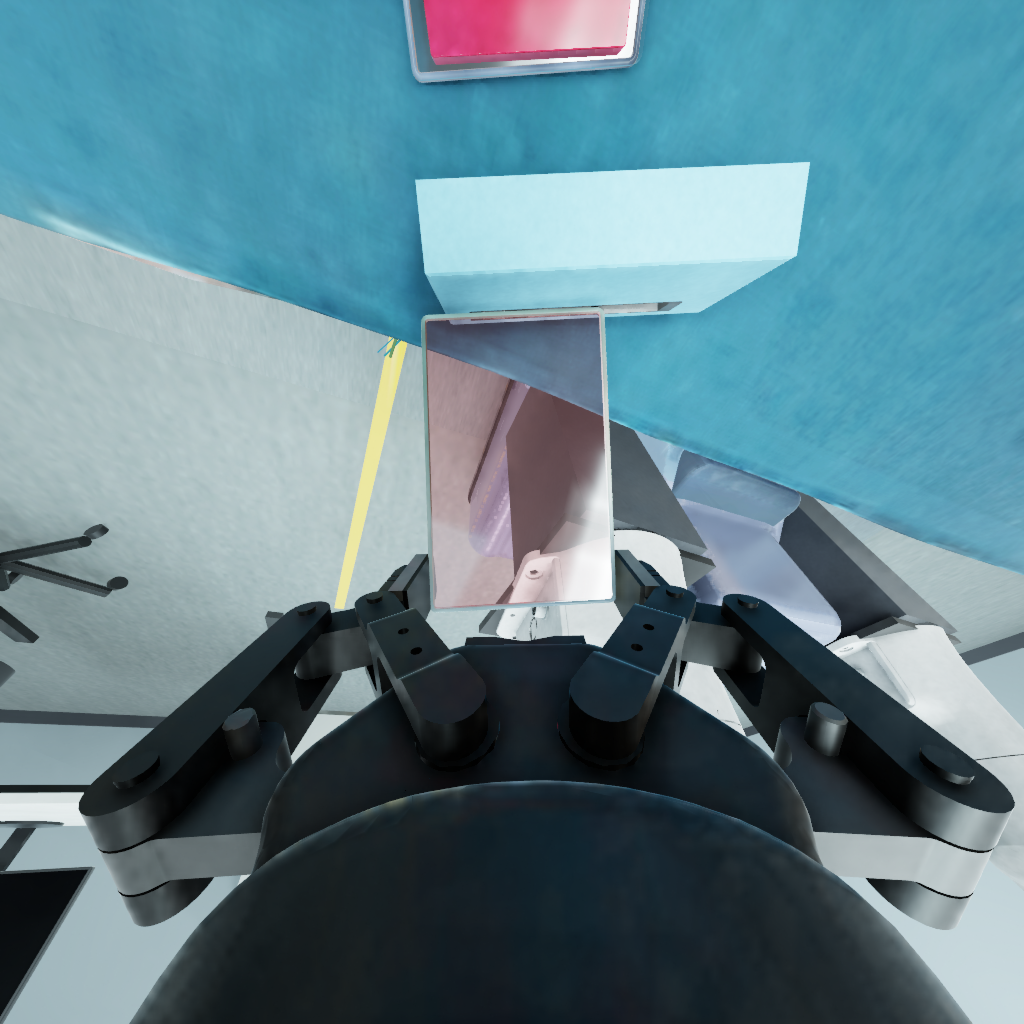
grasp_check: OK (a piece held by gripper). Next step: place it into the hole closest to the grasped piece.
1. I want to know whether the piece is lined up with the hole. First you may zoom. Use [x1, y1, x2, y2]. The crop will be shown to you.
[270, 190, 790, 710]
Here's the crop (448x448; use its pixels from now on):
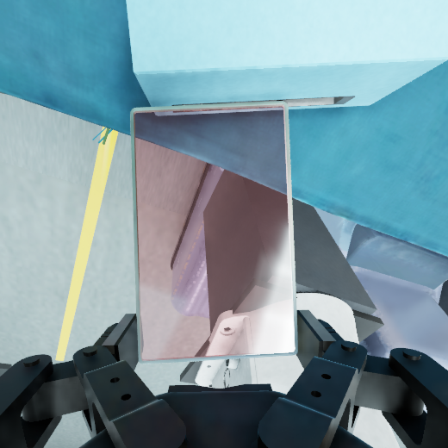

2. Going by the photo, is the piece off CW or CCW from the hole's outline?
It's off 2° CCW.

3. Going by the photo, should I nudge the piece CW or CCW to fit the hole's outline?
Nudge it 2° CW.

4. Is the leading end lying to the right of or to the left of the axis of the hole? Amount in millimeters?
Left, 26.5 mm

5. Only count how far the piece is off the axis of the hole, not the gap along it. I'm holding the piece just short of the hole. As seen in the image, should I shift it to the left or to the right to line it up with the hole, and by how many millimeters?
To the right, 26.5 mm

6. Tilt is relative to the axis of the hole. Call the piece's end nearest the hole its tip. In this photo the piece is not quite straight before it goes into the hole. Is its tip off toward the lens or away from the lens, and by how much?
Away from the lens, 11°

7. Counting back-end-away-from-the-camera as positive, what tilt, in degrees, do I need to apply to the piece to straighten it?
11 degrees

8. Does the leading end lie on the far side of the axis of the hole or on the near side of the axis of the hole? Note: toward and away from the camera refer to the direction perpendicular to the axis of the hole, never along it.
Near side

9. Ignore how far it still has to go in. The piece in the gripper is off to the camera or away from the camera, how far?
To the camera, 12.1 mm.

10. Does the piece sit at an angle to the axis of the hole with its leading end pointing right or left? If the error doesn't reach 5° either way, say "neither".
neither

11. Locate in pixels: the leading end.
(207, 106)

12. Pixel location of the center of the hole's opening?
(261, 104)

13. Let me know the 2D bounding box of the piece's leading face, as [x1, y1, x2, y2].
[130, 98, 286, 113]

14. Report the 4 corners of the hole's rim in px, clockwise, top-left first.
(182, 104), (345, 96), (335, 104), (183, 111)

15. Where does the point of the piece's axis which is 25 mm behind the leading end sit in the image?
(209, 159)

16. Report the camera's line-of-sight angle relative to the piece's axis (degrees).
62°

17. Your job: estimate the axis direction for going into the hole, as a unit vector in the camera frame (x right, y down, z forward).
[-0.05, -0.97, -0.25]

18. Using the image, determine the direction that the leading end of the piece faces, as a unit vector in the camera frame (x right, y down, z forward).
[-0.04, -1.00, -0.06]

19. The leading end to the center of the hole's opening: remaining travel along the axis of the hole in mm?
2.0 mm

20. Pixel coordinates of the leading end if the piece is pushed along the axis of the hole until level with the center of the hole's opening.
(207, 101)

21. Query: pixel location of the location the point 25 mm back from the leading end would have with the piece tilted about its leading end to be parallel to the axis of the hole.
(210, 161)
